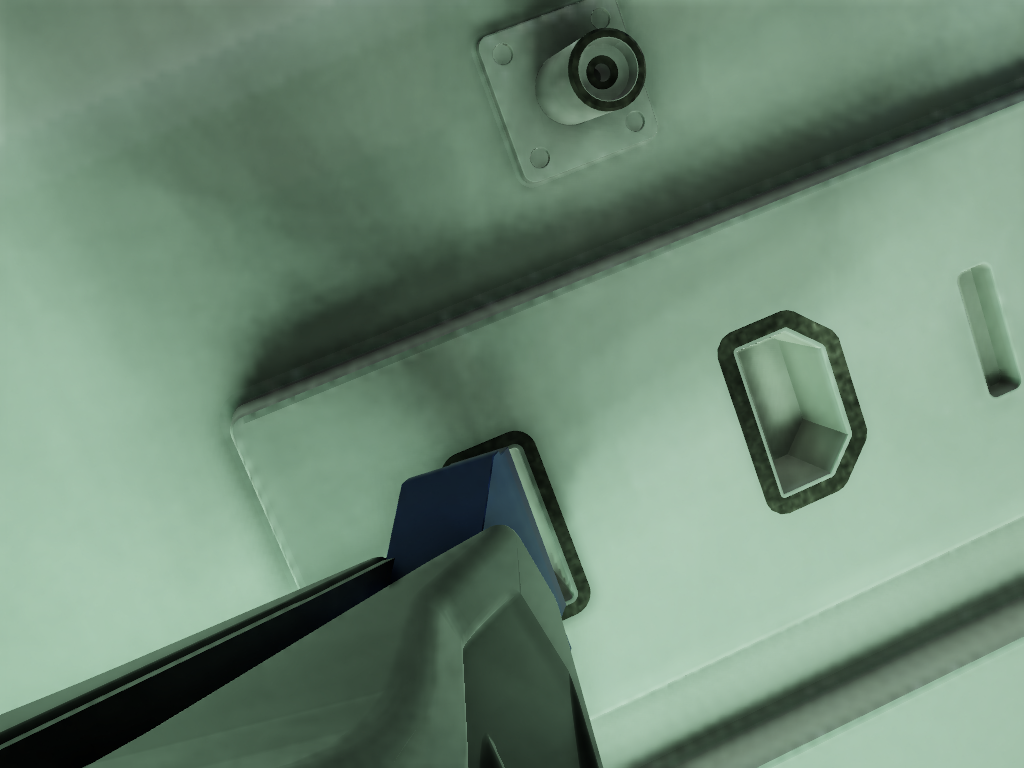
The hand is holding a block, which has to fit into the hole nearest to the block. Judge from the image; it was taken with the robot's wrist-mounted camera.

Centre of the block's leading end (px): (508,534)
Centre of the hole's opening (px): (516,535)
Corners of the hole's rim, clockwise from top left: (458,473), (515,448), (572,595), (517,621)
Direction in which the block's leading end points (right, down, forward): [0.20, -0.16, 0.97]
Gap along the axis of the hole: 8.5 mm
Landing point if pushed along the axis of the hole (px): (492,515)

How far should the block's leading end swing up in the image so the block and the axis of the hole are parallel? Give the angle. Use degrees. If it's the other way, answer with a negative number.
-2

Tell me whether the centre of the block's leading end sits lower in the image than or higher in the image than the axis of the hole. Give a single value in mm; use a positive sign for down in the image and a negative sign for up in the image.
-2.6

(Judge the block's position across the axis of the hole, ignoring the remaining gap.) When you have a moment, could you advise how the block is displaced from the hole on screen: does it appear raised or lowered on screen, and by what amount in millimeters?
Raised, 2.6 mm

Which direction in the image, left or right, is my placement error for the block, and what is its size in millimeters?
Left, 2.8 mm

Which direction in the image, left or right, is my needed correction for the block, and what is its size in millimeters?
Right, 2.8 mm

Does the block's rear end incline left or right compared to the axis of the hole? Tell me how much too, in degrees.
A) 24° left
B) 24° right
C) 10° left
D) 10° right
A

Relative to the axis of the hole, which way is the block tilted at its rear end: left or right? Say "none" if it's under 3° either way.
Left
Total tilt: 24°
